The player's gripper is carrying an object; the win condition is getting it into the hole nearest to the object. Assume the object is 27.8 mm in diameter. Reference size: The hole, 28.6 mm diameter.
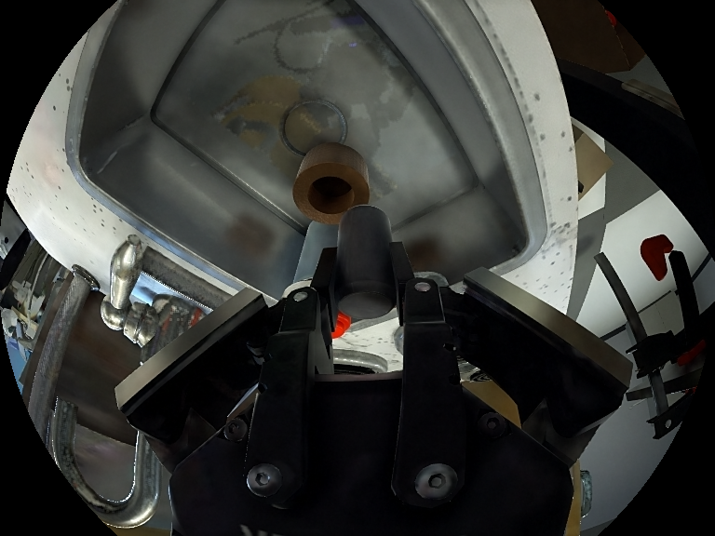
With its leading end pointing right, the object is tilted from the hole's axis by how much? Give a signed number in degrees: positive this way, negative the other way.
1
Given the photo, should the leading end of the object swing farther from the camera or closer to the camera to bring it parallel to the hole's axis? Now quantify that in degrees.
closer, 1 degree
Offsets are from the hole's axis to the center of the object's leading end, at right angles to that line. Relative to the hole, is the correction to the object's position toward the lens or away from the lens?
Toward the lens
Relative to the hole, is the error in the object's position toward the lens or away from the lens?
Away from the lens
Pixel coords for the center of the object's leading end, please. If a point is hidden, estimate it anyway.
[364, 221]
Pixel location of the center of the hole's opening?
[330, 196]
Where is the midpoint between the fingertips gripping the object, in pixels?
[364, 258]
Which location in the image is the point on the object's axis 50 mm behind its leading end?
[365, 297]
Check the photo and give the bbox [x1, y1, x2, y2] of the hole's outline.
[307, 176, 354, 214]
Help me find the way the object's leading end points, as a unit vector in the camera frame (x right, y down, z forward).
[0.01, -0.77, 0.64]
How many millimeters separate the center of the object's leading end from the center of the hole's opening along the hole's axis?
20.2 mm
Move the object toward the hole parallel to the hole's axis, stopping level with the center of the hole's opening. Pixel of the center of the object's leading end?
[363, 200]
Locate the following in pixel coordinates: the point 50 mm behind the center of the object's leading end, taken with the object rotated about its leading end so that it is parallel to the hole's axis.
[367, 299]
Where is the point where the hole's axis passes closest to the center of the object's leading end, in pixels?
[328, 217]
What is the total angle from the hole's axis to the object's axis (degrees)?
2 degrees
